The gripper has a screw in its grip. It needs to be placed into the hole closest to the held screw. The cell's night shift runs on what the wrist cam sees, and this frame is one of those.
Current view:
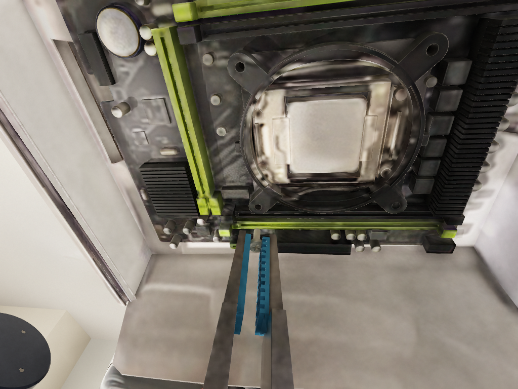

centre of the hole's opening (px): (258, 207)
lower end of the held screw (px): (257, 230)
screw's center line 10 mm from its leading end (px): (256, 241)
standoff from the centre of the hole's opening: 10 mm
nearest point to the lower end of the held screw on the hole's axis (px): (256, 218)
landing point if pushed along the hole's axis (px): (259, 219)
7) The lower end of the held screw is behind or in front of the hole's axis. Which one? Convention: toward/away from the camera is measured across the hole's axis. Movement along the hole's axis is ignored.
behind
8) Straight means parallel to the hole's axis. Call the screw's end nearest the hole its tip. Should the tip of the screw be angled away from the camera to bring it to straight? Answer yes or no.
no
